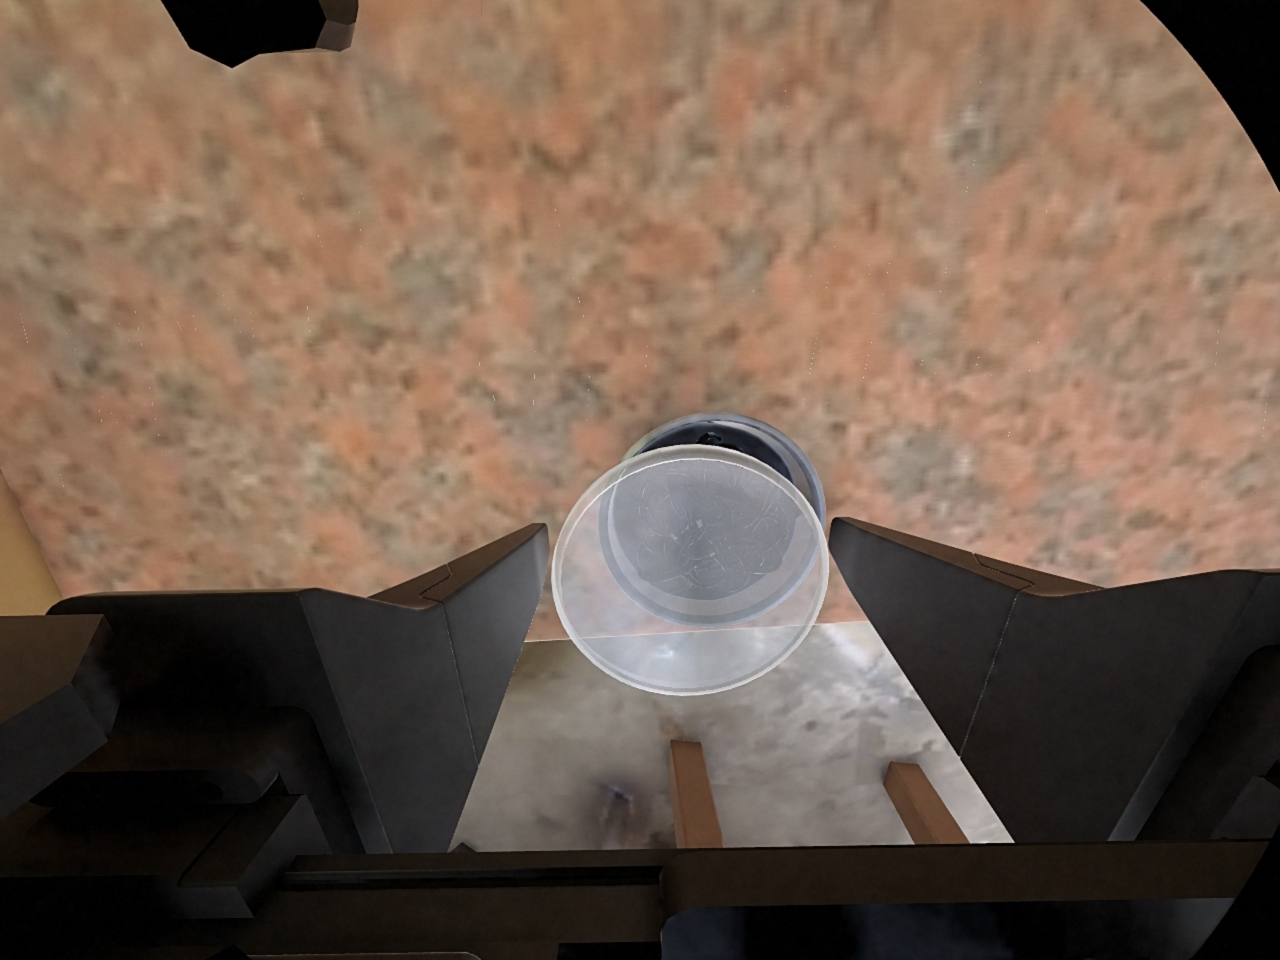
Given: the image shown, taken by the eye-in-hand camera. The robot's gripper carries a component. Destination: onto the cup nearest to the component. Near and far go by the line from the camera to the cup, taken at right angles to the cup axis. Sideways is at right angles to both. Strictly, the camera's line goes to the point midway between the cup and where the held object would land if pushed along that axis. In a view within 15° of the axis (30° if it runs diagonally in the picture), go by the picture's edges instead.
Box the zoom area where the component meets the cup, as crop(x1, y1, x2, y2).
crop(450, 310, 930, 790)
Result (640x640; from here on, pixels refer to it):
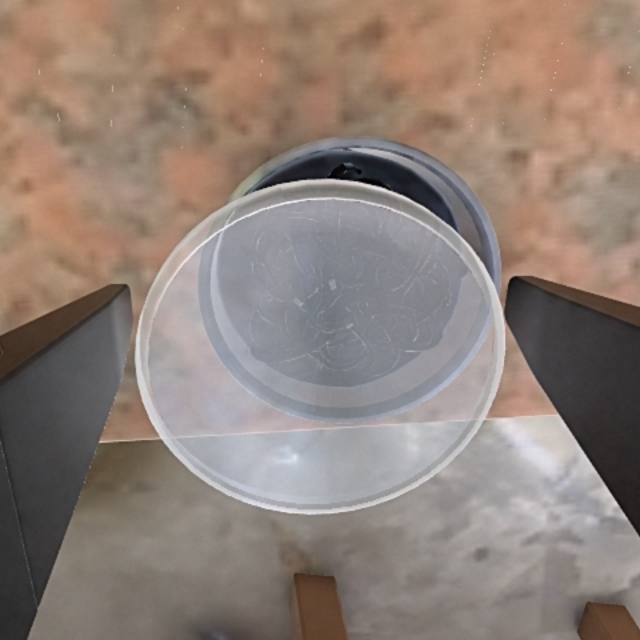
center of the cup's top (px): [350, 291]
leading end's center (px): [317, 353]
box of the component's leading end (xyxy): [140, 179, 495, 495]
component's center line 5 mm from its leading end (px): [320, 365]
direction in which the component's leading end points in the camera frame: [-0.01, -0.29, 0.96]
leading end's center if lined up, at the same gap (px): [363, 316]
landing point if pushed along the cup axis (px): [309, 323]
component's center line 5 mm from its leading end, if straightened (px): [320, 363]
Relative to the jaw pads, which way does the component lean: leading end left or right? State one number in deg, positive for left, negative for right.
0
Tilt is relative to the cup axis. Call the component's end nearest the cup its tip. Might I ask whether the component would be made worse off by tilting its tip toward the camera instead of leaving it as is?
Yes
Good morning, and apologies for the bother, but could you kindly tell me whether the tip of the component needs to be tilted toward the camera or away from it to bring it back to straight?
Away
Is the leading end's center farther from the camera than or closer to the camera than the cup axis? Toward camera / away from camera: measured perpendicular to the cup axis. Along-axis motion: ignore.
farther
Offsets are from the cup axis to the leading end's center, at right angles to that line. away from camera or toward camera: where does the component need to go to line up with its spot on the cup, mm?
toward camera, 4.6 mm
